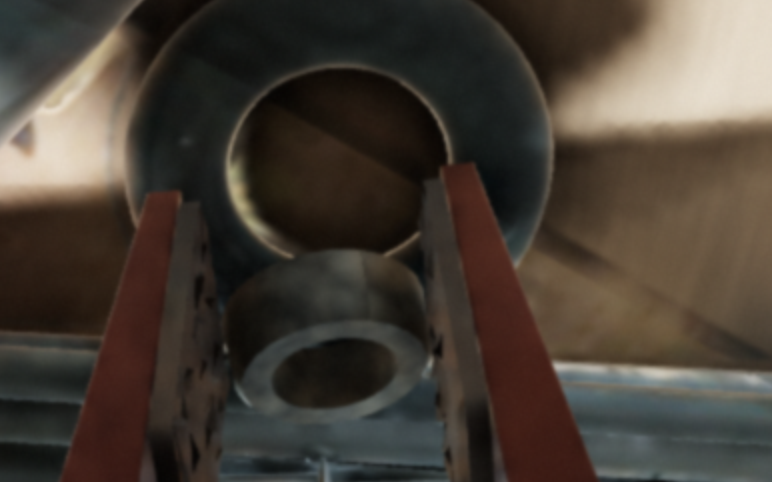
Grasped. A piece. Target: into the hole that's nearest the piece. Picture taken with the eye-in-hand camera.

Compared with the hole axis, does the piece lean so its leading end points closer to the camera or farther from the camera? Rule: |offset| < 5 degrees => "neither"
Closer

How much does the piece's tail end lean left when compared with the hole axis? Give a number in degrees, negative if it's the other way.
-5

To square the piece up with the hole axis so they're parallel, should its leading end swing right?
Yes

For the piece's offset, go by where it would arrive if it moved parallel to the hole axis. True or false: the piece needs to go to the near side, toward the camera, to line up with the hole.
True
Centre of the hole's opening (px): [340, 186]
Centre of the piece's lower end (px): [323, 312]
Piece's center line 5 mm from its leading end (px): [330, 349]
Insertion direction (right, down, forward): [-0.03, -0.42, 0.90]
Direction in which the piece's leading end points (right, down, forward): [-0.15, -0.76, 0.63]
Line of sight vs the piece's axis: 56 degrees
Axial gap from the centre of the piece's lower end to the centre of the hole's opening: 13 mm
